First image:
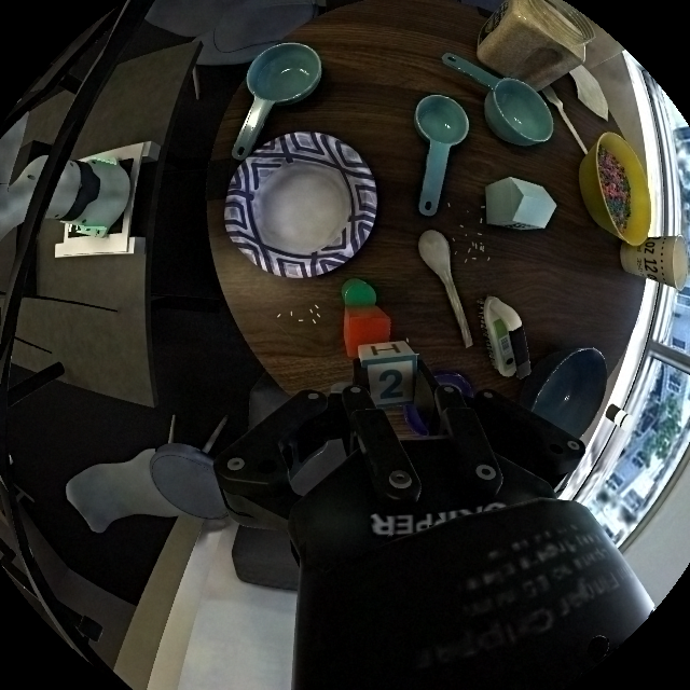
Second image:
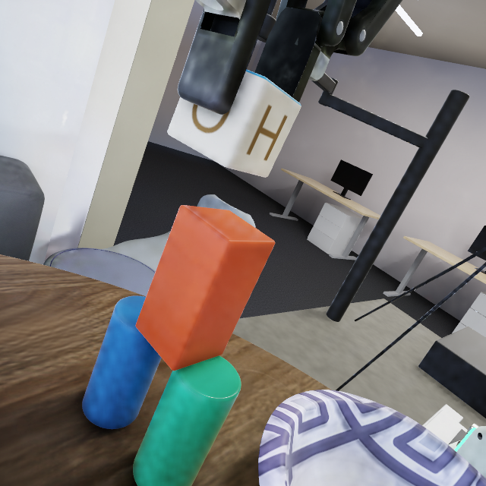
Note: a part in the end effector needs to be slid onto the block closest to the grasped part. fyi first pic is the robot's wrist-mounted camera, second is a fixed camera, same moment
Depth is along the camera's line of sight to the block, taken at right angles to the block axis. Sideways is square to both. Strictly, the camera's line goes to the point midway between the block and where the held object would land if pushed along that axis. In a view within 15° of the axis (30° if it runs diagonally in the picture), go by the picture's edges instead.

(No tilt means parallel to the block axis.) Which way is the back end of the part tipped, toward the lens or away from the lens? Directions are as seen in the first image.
Toward the lens
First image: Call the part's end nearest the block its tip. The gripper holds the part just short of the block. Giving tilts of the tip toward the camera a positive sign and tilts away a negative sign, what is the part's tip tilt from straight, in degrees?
-1.7°
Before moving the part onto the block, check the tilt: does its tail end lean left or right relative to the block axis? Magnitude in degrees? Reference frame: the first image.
1.5° left
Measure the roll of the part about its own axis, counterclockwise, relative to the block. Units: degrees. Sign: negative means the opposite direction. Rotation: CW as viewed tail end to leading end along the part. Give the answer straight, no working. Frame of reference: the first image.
8.2
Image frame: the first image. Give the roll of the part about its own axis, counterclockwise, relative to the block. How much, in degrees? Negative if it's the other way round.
8.2
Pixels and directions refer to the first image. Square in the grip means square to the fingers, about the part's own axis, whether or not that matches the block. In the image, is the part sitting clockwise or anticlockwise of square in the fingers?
anticlockwise
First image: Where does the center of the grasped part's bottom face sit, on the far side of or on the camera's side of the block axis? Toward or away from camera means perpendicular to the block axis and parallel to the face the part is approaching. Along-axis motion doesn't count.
far side
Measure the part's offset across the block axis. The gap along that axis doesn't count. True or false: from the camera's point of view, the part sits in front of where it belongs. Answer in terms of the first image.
False
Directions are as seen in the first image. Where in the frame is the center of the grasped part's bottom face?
x=382, y=364
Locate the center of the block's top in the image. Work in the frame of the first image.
x=369, y=338
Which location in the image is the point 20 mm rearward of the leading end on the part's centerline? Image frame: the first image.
x=387, y=376
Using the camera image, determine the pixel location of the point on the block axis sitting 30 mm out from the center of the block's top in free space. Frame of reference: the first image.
x=376, y=351
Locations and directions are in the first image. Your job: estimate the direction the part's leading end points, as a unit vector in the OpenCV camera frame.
[-0.02, -0.28, 0.96]
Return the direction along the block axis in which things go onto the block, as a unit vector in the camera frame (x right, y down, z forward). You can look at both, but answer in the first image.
[-0.05, -0.29, 0.96]
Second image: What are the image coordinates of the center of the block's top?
x=229, y=223
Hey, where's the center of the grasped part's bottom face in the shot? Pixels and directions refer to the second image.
x=218, y=157
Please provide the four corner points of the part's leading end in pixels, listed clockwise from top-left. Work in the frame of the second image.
x=164, y=133, x=213, y=148, x=268, y=178, x=226, y=168
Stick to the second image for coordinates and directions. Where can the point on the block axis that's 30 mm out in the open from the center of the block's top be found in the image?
x=259, y=151
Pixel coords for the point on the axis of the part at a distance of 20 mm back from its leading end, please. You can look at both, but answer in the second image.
x=240, y=106
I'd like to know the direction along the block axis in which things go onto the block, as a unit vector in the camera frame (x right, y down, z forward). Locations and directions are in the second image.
[-0.39, 0.87, 0.30]
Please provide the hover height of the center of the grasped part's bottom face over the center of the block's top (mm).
21.8
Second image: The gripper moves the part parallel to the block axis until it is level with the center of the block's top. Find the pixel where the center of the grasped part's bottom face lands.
x=198, y=208
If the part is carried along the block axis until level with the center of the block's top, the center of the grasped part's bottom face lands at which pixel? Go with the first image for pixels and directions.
x=377, y=354
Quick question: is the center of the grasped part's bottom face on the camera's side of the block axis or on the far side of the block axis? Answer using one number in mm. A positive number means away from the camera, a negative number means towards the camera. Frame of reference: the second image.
2.8
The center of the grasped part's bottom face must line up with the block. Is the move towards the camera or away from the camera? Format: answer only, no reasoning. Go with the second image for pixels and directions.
towards
